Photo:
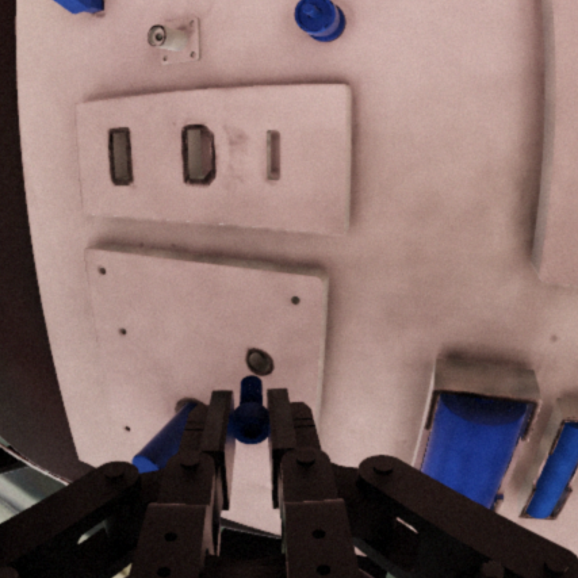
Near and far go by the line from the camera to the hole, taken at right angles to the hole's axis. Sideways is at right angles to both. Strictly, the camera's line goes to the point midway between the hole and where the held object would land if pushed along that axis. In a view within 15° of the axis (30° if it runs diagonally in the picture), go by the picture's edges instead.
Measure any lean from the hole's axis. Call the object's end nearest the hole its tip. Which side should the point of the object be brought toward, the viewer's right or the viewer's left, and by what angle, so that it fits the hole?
The viewer's right, 20°

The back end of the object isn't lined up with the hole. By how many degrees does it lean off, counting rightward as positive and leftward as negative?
+20°

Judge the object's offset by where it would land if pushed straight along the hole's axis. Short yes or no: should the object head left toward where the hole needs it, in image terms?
Yes

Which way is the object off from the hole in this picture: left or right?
right

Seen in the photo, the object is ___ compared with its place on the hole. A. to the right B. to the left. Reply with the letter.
A

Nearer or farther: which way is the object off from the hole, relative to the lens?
Farther
